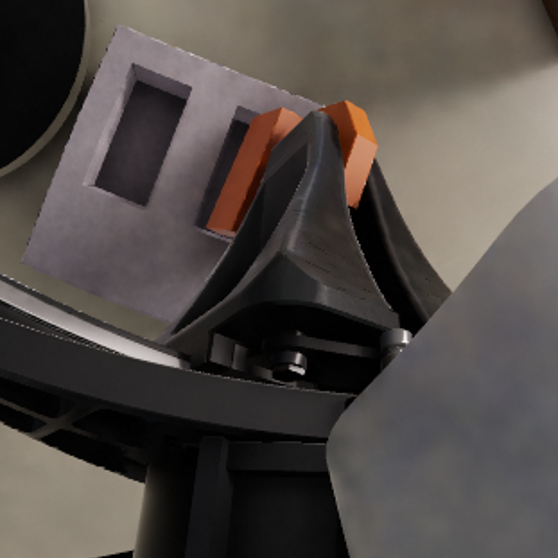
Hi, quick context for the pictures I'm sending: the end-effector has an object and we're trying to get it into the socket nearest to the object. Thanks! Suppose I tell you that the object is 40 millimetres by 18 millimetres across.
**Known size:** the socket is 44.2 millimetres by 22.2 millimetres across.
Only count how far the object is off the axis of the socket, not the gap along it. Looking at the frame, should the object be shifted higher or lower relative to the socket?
Higher
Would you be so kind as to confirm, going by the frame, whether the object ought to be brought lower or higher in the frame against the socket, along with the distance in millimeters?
Higher, 2 mm
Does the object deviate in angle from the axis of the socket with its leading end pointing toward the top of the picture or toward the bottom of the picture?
Down
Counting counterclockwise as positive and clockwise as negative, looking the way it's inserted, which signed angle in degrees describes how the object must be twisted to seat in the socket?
5°
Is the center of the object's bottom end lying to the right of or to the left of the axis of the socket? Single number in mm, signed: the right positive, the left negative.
2
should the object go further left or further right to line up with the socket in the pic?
further left
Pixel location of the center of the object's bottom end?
(253, 182)
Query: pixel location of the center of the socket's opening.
(246, 178)
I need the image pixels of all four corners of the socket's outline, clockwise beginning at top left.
(237, 105), (298, 128), (255, 251), (191, 228)
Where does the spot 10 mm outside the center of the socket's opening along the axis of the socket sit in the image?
(250, 177)
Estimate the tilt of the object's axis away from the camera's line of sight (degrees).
24 degrees
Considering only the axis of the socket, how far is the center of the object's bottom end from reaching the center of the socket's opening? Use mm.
Can't tell exactly from nearly end-on: roughly 0 to 19 mm. A look from the side would help.
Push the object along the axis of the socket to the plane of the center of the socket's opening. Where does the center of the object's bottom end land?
(251, 183)
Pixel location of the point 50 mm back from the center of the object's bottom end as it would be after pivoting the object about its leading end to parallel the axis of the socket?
(283, 179)
